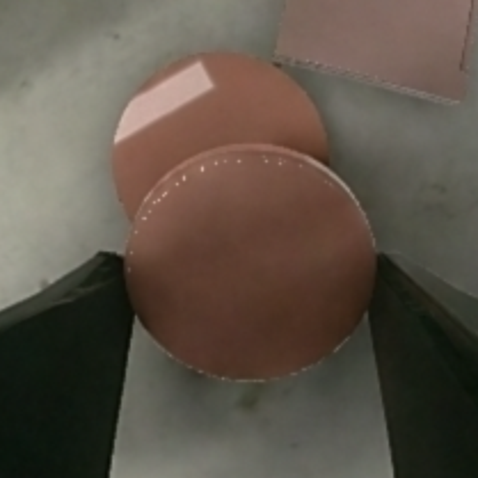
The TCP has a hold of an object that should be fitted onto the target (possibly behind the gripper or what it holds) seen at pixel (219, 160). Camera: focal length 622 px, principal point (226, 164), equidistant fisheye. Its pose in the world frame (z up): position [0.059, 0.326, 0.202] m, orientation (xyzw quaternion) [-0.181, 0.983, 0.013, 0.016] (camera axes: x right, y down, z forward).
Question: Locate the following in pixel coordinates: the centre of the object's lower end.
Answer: (250, 262)

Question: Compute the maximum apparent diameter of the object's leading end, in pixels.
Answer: 242

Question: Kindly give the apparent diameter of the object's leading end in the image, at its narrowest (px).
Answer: 221

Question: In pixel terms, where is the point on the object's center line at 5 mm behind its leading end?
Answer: (250, 271)

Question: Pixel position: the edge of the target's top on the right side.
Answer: (330, 161)

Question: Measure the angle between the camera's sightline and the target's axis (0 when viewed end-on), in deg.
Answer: 3

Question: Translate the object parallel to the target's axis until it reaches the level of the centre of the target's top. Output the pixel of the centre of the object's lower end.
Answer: (250, 251)

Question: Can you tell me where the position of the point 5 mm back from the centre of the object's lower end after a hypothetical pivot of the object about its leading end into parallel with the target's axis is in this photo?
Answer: (250, 266)

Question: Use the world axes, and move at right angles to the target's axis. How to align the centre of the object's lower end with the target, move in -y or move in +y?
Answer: -y

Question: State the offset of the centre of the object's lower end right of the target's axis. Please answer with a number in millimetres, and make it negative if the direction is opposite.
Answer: 7.9

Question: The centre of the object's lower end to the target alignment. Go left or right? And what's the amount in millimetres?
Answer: 7.9 mm left

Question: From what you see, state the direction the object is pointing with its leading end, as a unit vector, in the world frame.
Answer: [0.09, -0.21, -0.97]

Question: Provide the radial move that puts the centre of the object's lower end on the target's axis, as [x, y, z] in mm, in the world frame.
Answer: [15.7, -19.0, 0.0]

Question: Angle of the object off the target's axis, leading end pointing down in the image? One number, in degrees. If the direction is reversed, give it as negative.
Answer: -13

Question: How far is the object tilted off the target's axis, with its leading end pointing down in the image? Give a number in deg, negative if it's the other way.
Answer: -13

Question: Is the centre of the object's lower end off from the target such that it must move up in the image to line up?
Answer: yes

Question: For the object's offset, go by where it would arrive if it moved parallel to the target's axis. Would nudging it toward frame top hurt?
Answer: No
